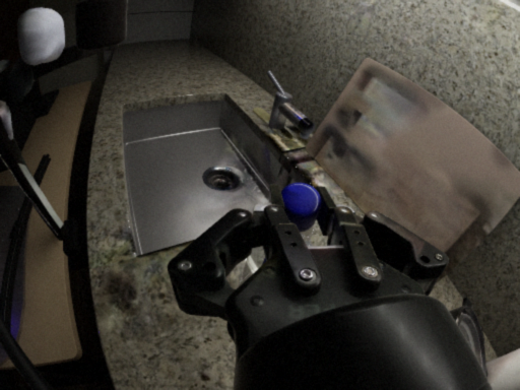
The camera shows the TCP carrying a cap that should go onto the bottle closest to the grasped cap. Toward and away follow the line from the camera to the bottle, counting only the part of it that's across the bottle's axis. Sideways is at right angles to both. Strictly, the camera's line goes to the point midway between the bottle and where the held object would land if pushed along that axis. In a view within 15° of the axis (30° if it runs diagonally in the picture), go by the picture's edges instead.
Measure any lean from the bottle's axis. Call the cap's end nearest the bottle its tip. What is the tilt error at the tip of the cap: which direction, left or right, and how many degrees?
Right, 6°

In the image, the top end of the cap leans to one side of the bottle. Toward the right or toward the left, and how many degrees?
Toward the left, 6°

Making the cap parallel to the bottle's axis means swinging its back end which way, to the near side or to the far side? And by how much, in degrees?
Far side, 12°

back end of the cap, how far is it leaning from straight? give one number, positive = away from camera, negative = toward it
-12°

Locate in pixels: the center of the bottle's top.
[300, 225]

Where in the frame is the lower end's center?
[296, 214]

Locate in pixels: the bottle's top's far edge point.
[305, 215]

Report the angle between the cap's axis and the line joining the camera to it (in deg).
32°

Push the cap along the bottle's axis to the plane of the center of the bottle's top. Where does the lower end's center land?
[291, 224]

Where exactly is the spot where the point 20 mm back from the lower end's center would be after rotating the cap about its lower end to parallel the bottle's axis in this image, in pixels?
[305, 197]
